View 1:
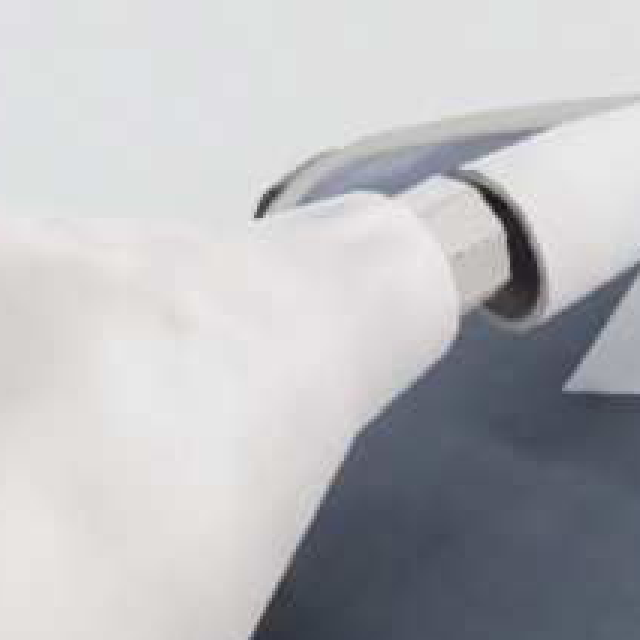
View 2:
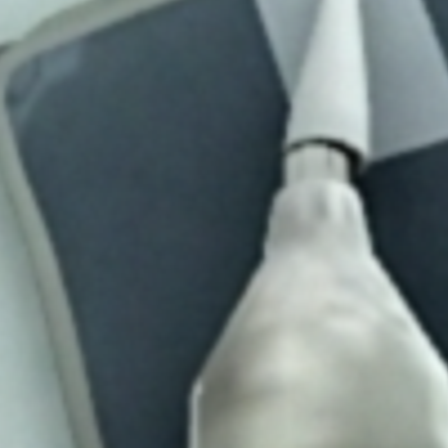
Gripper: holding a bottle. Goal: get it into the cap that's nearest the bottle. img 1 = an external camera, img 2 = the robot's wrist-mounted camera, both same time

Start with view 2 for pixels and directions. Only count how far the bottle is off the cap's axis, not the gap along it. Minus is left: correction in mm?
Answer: 2 mm
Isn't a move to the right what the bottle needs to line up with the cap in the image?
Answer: Yes
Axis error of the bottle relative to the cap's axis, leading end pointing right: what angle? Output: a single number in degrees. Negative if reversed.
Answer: -6
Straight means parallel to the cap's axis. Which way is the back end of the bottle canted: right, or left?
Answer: It's canted right.
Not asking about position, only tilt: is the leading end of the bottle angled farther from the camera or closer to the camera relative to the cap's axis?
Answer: Farther
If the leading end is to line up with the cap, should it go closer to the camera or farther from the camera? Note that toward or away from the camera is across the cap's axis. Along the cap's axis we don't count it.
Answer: Farther
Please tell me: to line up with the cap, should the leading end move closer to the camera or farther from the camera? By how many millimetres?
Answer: 1 mm farther
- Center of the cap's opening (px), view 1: [489, 251]
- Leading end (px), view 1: [462, 238]
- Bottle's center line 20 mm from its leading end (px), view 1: [298, 330]
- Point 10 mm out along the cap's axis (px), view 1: [404, 295]
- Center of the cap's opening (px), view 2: [325, 160]
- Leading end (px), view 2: [315, 162]
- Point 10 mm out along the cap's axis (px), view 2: [320, 206]
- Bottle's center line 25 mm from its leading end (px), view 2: [319, 281]
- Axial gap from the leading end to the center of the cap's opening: 1 mm
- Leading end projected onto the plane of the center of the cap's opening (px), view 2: [316, 155]
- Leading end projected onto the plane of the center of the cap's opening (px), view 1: [475, 231]
